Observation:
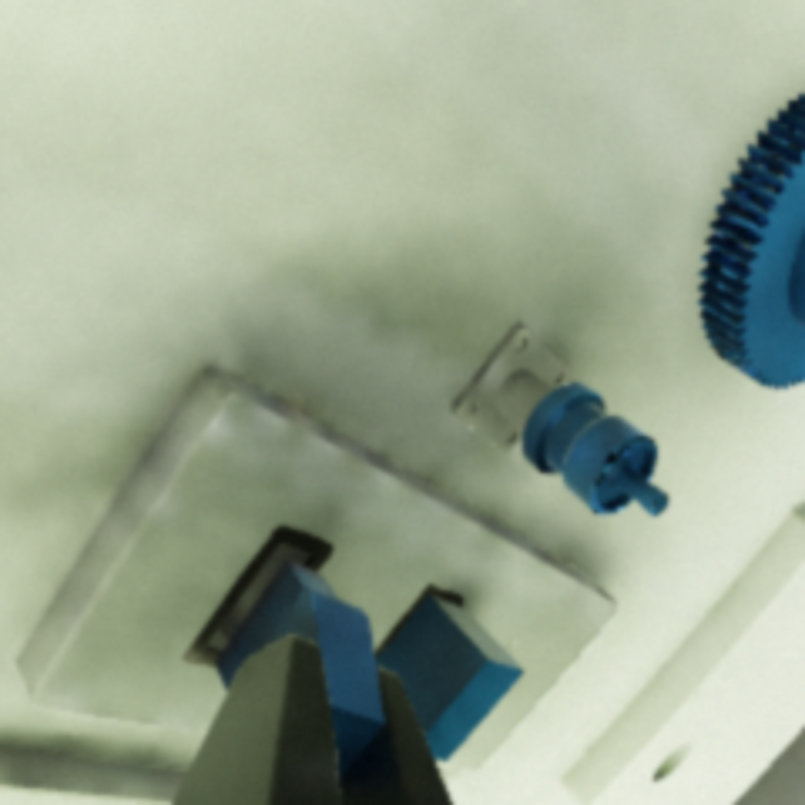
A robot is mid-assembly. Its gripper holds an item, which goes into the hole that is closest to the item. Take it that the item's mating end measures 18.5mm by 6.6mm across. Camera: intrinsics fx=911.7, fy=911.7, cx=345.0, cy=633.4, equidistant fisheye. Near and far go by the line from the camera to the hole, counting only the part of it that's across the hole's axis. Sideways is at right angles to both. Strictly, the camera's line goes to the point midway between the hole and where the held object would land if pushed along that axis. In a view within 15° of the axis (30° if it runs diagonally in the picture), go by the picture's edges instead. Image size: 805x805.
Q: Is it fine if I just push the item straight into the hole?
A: Not yet. Tilt the item's back end 6° right and 12° away from the camera, pivoting on its leading end. Roll it 2° clockwise, as seen from its back end. Then push it straight in.

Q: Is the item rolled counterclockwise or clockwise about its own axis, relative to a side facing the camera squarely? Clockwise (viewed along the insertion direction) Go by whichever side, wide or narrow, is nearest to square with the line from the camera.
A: counterclockwise

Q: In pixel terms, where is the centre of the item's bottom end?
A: (268, 619)

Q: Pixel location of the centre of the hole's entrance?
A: (259, 602)

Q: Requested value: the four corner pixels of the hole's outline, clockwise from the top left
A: (280, 541), (316, 555), (240, 658), (202, 649)

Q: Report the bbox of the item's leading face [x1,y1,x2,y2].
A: [213, 558, 323, 676]

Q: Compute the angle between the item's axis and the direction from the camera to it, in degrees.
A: 39

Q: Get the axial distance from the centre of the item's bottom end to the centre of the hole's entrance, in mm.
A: 3.8

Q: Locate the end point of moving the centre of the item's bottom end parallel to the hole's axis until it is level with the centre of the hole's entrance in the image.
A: (255, 603)
